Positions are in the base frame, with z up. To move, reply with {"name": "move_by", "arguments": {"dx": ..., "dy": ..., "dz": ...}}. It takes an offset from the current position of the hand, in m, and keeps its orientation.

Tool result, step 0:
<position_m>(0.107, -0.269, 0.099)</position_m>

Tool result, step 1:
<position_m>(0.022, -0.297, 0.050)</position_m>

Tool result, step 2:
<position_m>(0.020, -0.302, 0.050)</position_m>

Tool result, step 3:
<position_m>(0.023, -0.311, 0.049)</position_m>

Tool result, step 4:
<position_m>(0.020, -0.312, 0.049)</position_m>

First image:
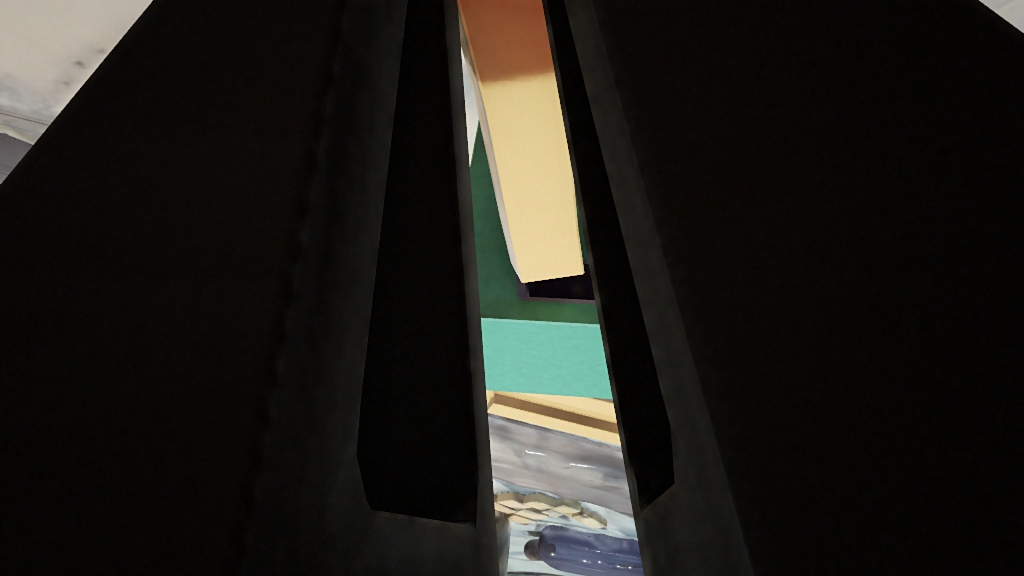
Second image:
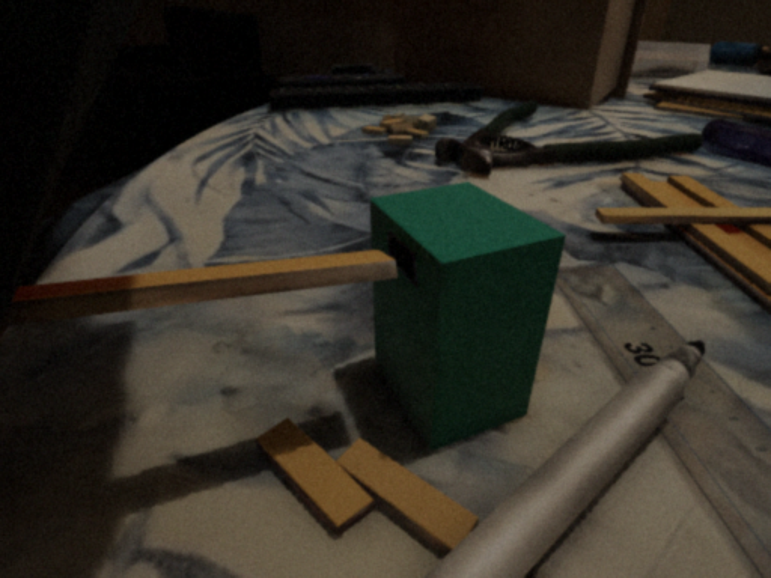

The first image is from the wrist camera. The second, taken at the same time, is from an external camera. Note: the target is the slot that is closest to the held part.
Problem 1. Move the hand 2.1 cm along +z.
{"name": "move_by", "arguments": {"dx": 0.000, "dy": 0.000, "dz": 0.021}}
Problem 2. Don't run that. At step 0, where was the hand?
(0.107, -0.269, 0.099)
